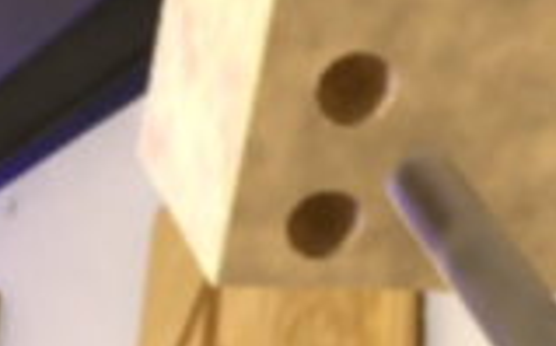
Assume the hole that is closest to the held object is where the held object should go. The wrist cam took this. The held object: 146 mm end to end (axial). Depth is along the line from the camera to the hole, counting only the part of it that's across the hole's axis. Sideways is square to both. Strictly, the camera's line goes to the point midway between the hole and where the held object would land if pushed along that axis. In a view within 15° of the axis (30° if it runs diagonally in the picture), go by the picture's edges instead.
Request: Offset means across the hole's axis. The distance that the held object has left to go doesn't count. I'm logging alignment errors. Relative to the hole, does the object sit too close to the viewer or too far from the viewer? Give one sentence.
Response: It sits too far from the viewer.
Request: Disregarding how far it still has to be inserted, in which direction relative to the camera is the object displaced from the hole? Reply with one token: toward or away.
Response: away
